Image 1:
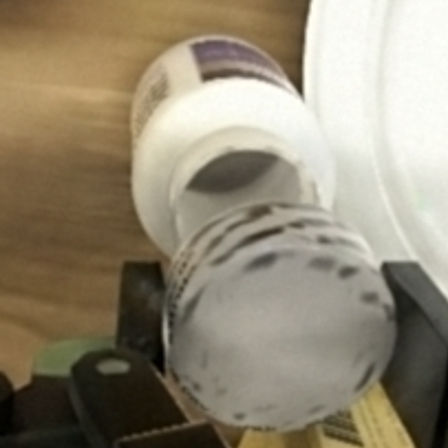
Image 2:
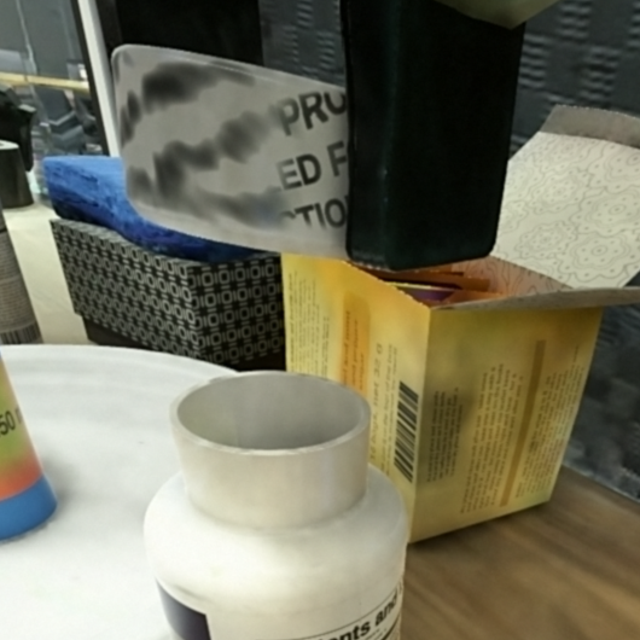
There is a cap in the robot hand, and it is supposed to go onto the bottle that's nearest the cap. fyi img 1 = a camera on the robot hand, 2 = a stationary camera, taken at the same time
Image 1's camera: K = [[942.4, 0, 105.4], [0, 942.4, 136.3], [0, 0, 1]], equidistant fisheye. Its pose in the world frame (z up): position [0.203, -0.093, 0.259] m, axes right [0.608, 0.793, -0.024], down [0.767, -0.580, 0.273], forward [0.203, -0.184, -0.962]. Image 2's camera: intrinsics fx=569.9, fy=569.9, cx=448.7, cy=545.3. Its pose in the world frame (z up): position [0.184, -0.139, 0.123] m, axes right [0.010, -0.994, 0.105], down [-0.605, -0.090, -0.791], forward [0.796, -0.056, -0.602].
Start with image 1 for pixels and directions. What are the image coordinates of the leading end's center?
[270, 291]
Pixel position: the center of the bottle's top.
[246, 217]
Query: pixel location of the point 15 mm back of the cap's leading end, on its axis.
[282, 338]
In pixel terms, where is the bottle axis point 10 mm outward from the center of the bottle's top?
[252, 235]
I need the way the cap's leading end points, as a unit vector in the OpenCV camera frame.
[0.03, -0.37, 0.93]
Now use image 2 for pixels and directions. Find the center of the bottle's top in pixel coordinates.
[273, 407]
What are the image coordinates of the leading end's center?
[281, 234]
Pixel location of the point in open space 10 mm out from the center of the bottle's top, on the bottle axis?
[268, 344]
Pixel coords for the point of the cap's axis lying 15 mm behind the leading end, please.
[283, 103]
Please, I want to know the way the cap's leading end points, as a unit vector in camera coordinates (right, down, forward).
[-0.17, 0.83, 0.53]
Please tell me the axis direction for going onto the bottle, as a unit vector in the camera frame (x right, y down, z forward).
[-0.11, 0.79, 0.60]
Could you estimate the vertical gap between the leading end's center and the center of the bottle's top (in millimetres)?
24 mm
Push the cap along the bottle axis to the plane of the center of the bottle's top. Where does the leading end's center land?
[292, 395]
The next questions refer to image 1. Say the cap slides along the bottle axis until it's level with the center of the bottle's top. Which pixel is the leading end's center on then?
[254, 240]
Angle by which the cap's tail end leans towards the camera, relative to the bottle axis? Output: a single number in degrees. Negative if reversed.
-6
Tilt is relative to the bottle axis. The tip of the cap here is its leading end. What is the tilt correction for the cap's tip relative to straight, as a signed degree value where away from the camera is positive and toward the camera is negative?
+6°
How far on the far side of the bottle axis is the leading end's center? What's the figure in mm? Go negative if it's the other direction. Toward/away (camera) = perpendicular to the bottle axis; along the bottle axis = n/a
+5
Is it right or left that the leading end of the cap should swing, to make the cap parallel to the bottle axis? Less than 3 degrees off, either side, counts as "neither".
neither
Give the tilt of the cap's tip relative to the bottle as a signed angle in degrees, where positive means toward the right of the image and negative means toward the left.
+2°
